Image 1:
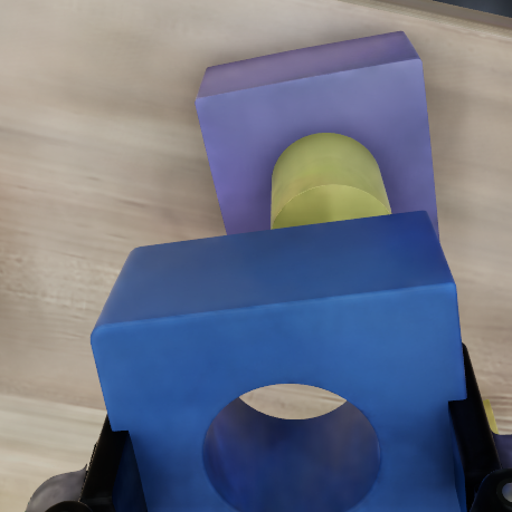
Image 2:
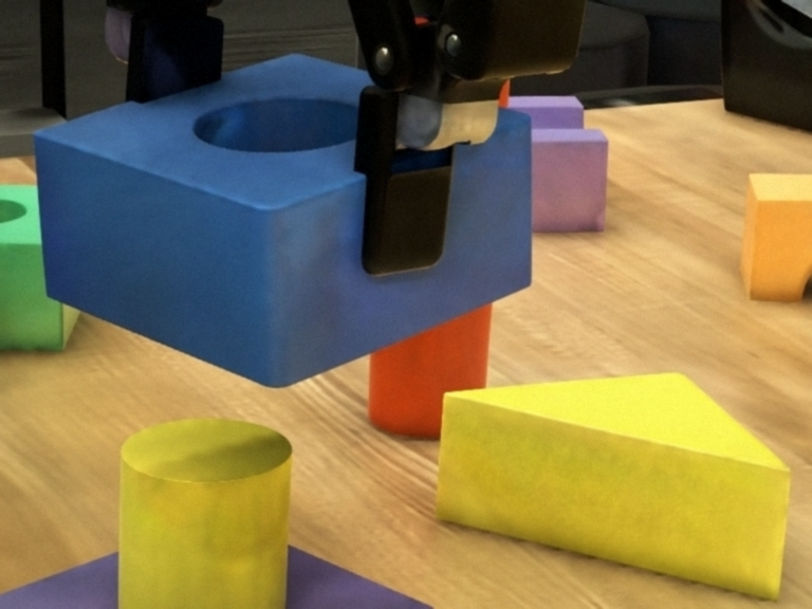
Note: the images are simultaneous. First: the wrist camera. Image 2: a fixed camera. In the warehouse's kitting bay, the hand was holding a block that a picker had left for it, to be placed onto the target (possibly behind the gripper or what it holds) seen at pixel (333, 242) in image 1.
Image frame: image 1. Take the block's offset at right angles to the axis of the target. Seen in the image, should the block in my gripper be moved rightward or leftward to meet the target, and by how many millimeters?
Rightward, 12.7 mm
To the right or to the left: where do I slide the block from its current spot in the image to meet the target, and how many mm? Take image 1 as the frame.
To the right, 12.7 mm
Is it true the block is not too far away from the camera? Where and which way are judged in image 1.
No
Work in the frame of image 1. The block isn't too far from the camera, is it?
Yes, it is.
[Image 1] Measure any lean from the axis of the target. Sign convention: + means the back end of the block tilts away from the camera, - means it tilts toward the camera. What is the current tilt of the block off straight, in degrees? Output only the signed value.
-5
